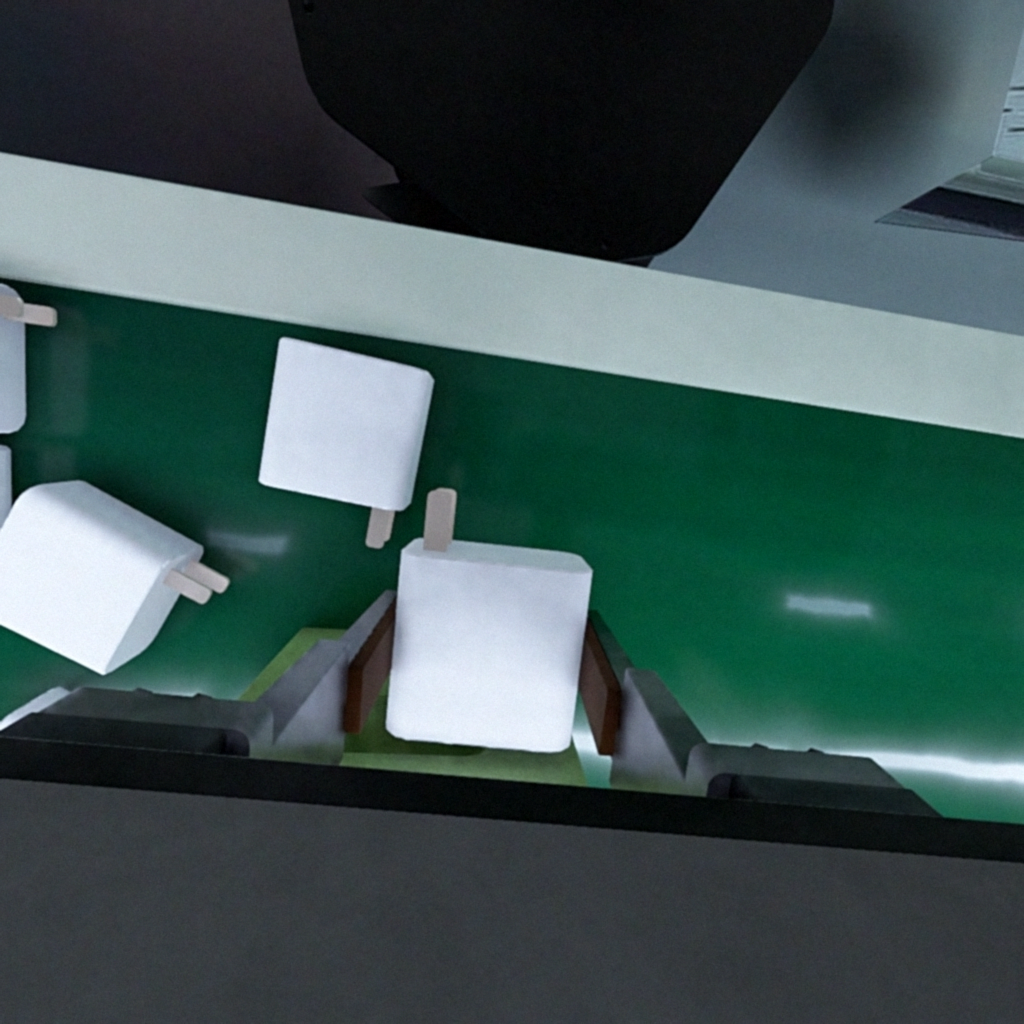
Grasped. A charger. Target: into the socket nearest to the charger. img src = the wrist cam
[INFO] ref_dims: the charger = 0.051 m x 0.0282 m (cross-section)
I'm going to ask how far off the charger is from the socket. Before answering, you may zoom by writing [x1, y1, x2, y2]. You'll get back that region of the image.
[190, 370, 740, 920]
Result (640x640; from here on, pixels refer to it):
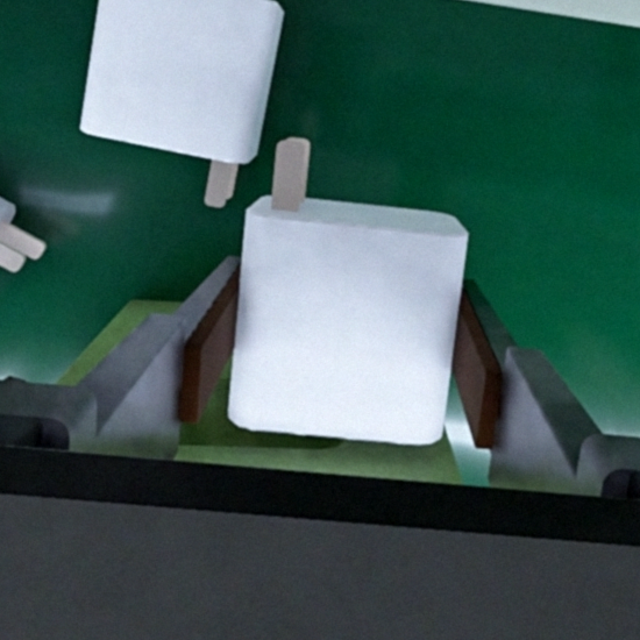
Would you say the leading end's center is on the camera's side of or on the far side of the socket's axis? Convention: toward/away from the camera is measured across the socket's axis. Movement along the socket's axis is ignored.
Camera's side
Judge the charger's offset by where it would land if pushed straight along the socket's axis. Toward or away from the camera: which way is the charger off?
Toward the camera
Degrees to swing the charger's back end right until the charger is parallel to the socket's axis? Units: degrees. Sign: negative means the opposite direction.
-2
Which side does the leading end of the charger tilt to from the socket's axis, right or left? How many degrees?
Left, 2°
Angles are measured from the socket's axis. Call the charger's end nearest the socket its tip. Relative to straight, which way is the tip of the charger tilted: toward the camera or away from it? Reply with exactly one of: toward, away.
toward
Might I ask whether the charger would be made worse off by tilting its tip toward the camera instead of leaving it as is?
Yes
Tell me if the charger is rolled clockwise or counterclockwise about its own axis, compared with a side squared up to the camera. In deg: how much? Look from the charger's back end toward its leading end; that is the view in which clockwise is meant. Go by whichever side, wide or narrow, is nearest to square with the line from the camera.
Counterclockwise, 1°
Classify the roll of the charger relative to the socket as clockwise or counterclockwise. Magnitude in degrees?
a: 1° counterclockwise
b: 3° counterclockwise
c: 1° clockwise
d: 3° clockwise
d
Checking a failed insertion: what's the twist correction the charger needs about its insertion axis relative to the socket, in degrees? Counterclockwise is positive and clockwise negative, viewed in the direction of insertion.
3°
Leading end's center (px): (337, 407)
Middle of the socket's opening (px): (246, 409)
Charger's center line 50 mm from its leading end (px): (358, 211)
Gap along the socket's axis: 3 mm
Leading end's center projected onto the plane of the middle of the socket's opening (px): (336, 418)
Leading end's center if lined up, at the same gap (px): (246, 398)
